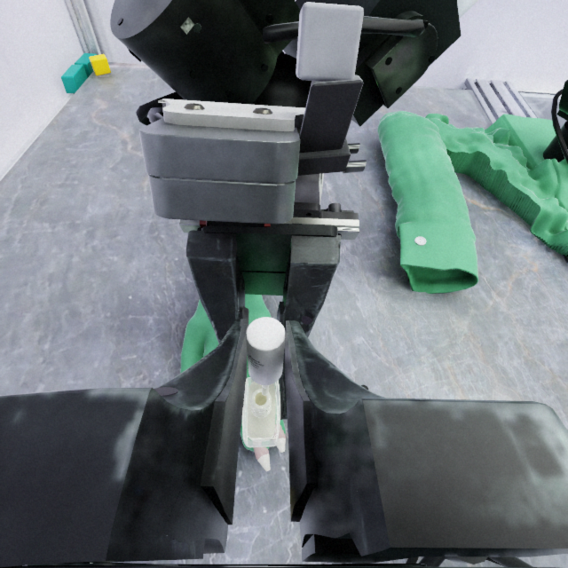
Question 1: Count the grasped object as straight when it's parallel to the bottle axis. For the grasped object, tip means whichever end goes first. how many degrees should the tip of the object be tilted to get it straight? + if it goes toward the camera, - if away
-4°
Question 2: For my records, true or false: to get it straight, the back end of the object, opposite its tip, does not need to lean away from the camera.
True
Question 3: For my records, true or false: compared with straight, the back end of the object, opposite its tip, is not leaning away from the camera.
False
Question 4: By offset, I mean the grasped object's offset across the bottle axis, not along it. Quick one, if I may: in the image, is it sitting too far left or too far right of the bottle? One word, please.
right
